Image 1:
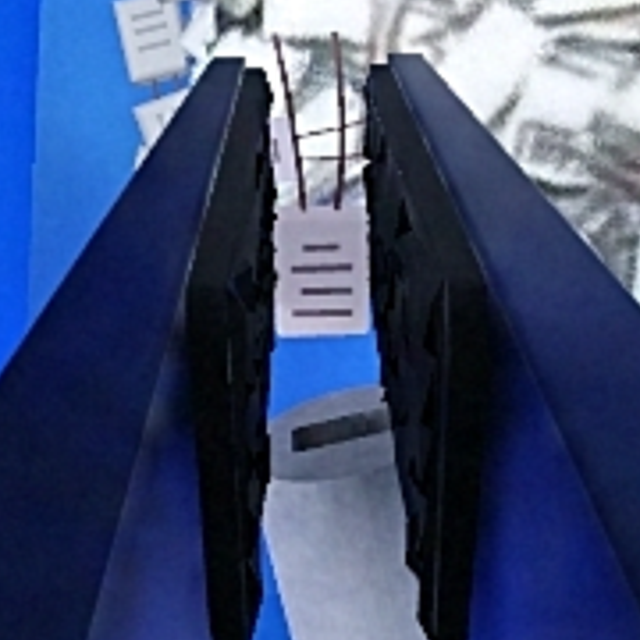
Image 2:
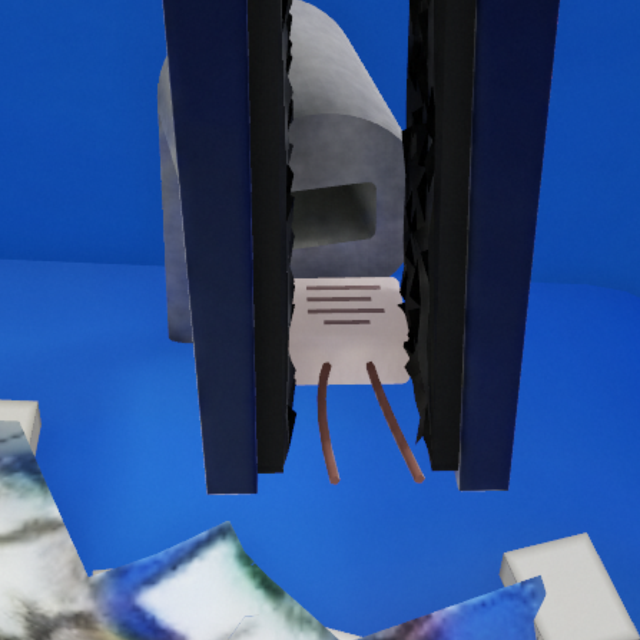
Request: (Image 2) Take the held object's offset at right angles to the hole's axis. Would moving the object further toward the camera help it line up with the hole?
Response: Yes
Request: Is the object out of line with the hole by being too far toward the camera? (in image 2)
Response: No
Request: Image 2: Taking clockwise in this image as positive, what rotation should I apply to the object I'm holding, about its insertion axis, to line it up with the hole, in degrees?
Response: -2°
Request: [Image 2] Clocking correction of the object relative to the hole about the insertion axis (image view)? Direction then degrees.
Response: CCW 2 deg
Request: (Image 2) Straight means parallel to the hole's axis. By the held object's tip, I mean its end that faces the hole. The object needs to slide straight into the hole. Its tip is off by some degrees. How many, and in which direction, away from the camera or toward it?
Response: 17 degrees, away from the camera.
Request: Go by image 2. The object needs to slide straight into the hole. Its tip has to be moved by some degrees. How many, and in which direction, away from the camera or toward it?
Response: 17 degrees, toward the camera.
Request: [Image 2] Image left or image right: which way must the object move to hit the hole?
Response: Image right
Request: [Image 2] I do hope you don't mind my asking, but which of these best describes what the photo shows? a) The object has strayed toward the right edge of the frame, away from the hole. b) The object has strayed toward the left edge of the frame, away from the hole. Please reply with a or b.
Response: b
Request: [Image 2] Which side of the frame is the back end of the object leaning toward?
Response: Left
